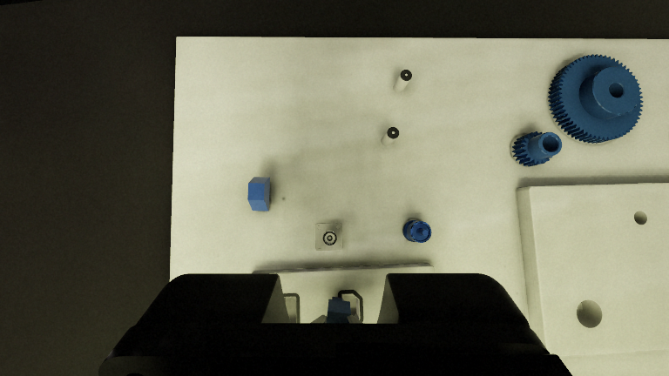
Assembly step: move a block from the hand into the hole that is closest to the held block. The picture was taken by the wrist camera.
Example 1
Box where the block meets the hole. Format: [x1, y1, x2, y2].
[290, 260, 390, 360]
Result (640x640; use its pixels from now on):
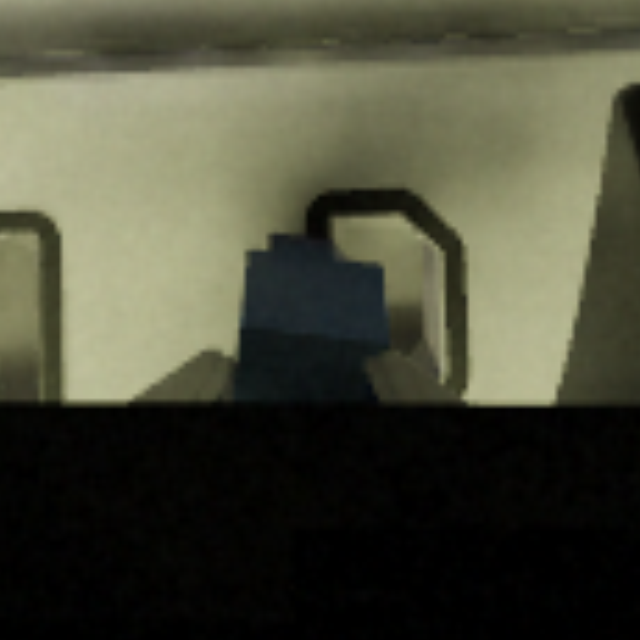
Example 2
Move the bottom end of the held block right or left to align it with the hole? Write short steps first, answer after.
Leading end at [302, 324], hole at [387, 318]
Gap along the axis ≈ 3.3 mm
Pushed straight in, it lands at [300, 313]
Its miss has a component of 83.1 px left
Scale that way ≈ 10.44 px/mm
Offset = 83.1 / 10.44 = 8.0 mm
=> right
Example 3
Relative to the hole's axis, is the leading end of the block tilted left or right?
right
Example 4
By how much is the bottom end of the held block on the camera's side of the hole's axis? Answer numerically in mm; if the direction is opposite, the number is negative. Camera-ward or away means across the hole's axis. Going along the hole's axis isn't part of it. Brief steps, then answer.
Leading end at [302, 324], hole at [387, 318]
Gap along the axis ≈ 3.3 mm
Pushed straight in, it lands at [300, 313]
Its miss has a component of 32.0 px towards the camera
Scale that way ≈ 10.74 px/mm
Offset = 32.0 / 10.74 = 3.0 mm
=> 3.0
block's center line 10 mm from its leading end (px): [302, 371]
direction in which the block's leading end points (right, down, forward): [0.01, 0.01, 1.00]
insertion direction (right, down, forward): [-0.06, 0.11, 0.99]
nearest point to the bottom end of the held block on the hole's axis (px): [391, 329]
